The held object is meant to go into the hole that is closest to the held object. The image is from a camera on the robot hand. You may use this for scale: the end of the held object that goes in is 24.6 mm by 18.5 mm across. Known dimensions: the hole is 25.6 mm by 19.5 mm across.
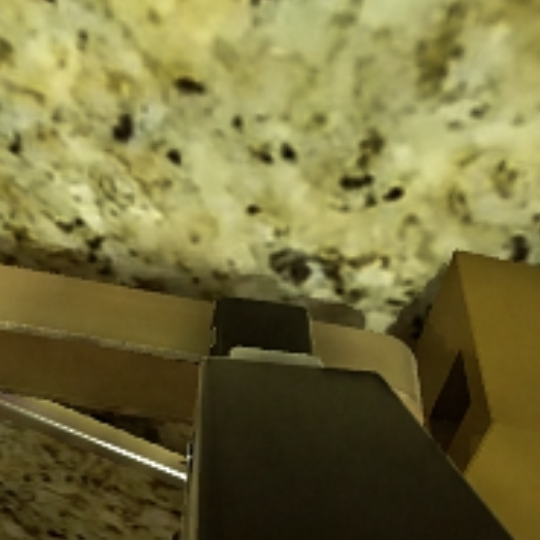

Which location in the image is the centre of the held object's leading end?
[417, 402]
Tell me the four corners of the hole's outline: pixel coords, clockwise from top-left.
[460, 347], [471, 403], [435, 474], [428, 416]
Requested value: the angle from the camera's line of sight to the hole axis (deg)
72.9 degrees
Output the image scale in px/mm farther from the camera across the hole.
1.2
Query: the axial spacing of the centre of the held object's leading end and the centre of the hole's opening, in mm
9 mm
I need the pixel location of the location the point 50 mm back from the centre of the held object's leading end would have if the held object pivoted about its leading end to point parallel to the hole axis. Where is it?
[216, 359]
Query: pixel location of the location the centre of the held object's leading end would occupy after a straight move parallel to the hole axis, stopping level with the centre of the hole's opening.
[452, 409]
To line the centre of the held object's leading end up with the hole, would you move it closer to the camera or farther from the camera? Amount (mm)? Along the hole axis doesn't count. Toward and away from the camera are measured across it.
Unclear from this view: probably between 4 mm closer and 6 mm farther. A closer look or another angle would help.
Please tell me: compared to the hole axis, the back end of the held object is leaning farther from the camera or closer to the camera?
closer
